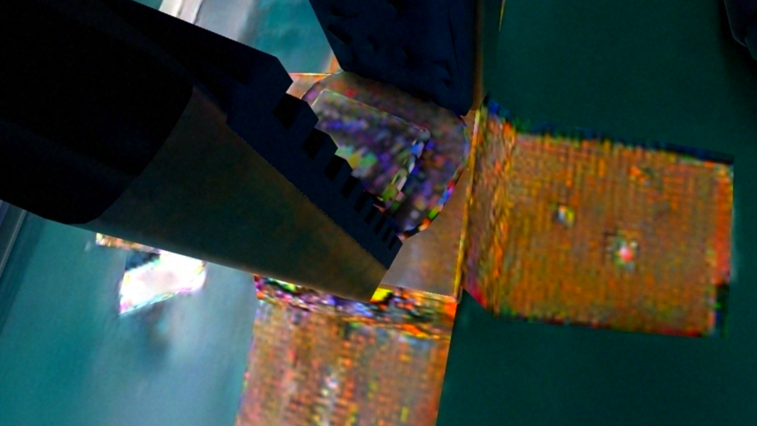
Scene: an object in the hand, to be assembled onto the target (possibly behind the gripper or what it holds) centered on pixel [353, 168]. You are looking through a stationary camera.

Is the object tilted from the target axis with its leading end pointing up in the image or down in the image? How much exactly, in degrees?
3.5 degrees down

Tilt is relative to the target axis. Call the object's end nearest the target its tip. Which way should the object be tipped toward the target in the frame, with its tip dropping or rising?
rising

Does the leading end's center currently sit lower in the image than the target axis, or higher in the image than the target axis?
lower

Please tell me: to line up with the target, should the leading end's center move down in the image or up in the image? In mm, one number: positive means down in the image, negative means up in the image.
-5.7

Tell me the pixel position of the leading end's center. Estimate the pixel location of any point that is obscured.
(364,149)

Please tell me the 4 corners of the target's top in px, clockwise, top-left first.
(276,69), (487,73), (460,306), (223,260)

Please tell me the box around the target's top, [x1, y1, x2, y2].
[223, 69, 487, 306]

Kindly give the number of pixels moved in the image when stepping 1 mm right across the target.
4.7

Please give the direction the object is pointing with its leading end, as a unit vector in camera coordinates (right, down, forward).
[0.27, 0.38, 0.89]

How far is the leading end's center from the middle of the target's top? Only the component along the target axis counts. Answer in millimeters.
21.9 mm

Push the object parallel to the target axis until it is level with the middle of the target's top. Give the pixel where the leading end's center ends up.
(393,191)

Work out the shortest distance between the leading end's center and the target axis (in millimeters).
10.0
